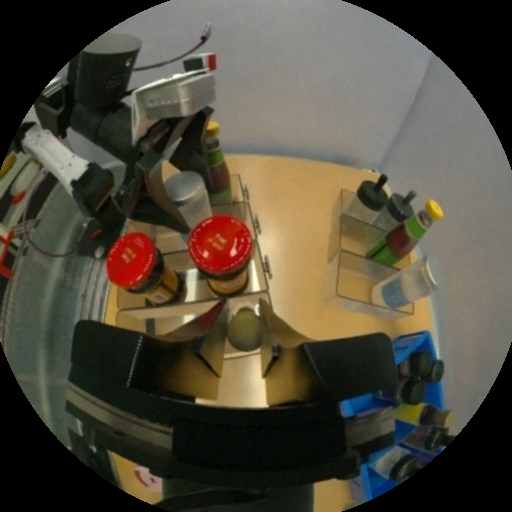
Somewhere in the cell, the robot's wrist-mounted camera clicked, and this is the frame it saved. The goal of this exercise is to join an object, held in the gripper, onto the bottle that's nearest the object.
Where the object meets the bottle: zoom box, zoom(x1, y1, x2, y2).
zoom(190, 300, 290, 400)
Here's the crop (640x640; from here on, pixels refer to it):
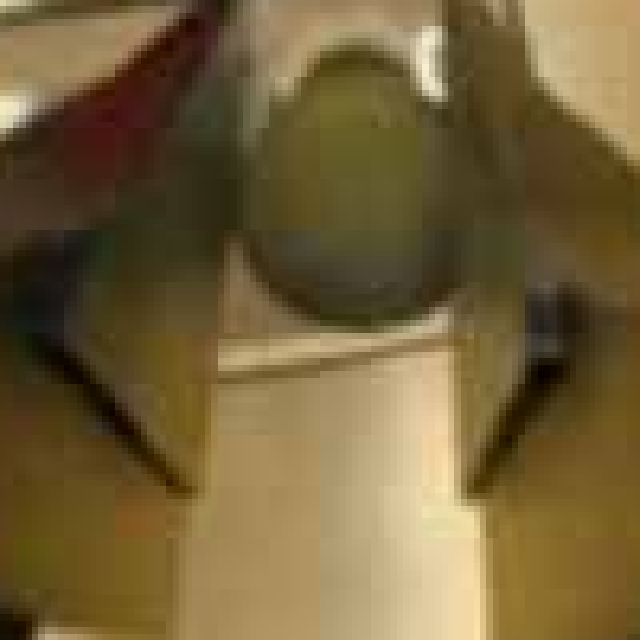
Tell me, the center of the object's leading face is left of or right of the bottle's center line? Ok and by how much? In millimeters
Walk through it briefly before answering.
Lower end at (365, 183), bottle at (357, 86)
Gap along the axis ≈ 7.1 mm
Pushed straight on, it lands at (364, 187)
Its miss has a component of 7.7 px right
Scale that way ≈ 7.94 px/mm
Offset = 7.7 / 7.94 = 1.0 mm
So: 1.0 mm right
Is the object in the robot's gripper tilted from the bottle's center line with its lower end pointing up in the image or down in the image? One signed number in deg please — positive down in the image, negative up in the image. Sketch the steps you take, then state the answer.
Lower end at (365, 183)
10 mm back along its center line: (362, 199)
If it were straight, that would be at (365, 177)
The difference has a component of 21.5 px down in the image
At about 8.78 px/mm, that's 21.5 / 8.78 = 2.4 mm
Its upper end leans asin(2.4 / 10) = 14° that way, so its lower end points up in the image
So: -14
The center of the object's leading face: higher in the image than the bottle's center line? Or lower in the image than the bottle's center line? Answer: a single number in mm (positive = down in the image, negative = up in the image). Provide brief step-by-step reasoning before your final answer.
Lower end at (365, 183), bottle at (357, 86)
Gap along the axis ≈ 7.1 mm
Pushed straight on, it lands at (364, 187)
Its miss has a component of 100.9 px down in the image
Scale that way ≈ 7.74 px/mm
Offset = 100.9 / 7.74 = 13.0 mm
So: 13.0
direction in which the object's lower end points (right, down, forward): [-0.02, 0.21, 0.98]
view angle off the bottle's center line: 9 degrees
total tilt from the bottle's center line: 14 degrees
